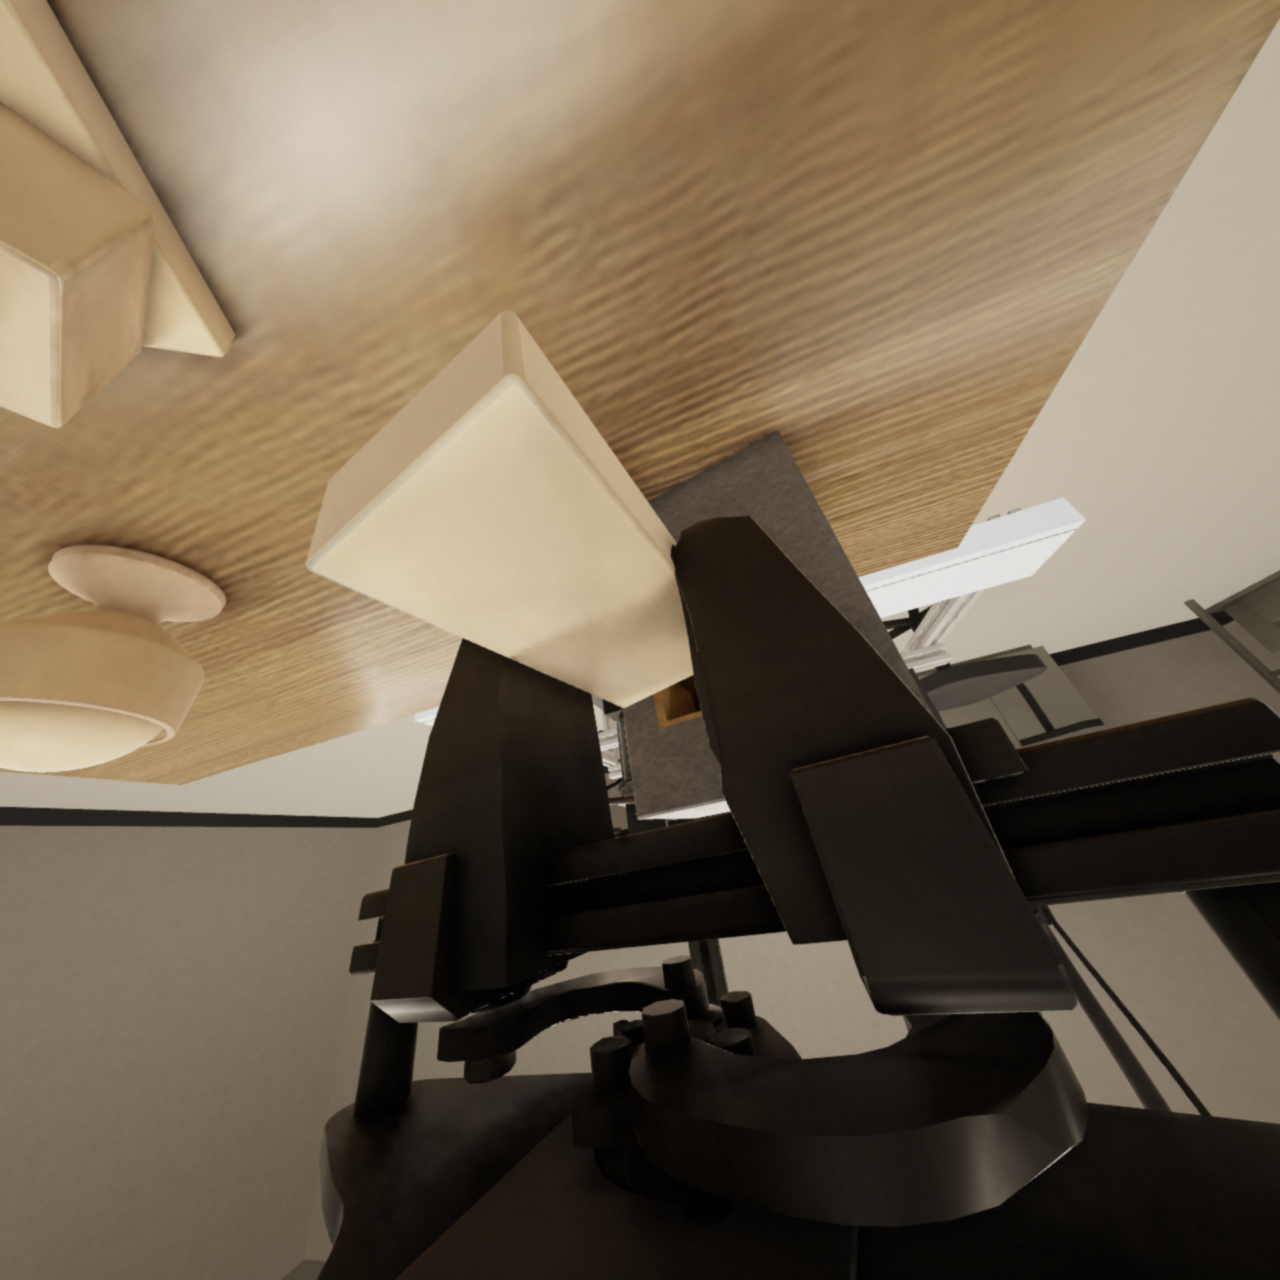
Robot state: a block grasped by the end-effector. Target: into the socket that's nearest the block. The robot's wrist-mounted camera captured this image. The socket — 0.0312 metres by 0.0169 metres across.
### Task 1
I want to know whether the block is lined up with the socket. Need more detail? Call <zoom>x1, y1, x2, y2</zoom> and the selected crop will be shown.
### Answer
<zoom>260, 250, 910, 900</zoom>
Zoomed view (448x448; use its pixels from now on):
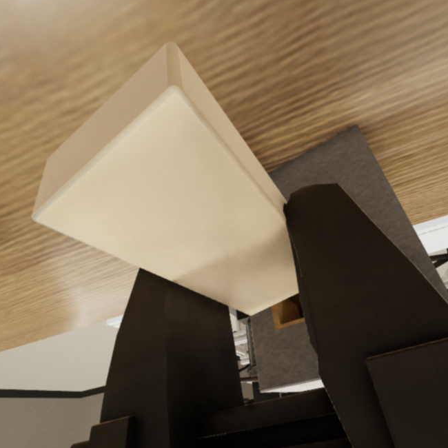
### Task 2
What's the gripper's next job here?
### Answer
Roll the block 8° clockwise, as seen from its tail end. Move the block 0.12 cm left and 0.37 cm up in the image. Then slide it straight in.
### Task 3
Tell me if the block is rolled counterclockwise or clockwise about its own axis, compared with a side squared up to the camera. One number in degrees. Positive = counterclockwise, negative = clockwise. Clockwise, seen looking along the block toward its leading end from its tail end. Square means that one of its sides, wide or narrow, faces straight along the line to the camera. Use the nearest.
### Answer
-27
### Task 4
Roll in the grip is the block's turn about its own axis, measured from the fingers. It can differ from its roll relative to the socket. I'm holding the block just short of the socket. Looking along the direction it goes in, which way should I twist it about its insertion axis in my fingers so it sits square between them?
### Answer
Clockwise
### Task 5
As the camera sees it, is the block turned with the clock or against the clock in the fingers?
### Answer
against
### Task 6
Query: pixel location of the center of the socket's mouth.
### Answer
(309, 295)
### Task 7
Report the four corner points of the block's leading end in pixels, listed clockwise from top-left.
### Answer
(241, 280), (314, 240), (332, 277), (251, 317)
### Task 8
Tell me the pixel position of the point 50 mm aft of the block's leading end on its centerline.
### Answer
(159, 178)
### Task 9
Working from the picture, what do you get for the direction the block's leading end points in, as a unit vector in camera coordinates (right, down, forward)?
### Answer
[0.48, 0.37, 0.80]
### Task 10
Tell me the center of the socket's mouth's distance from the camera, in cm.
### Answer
11.1 cm
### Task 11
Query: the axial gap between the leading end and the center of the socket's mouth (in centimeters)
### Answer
2.93 cm
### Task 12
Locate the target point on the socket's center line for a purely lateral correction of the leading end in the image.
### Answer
(279, 269)
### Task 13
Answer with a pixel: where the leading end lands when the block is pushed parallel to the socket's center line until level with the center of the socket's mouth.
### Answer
(313, 303)
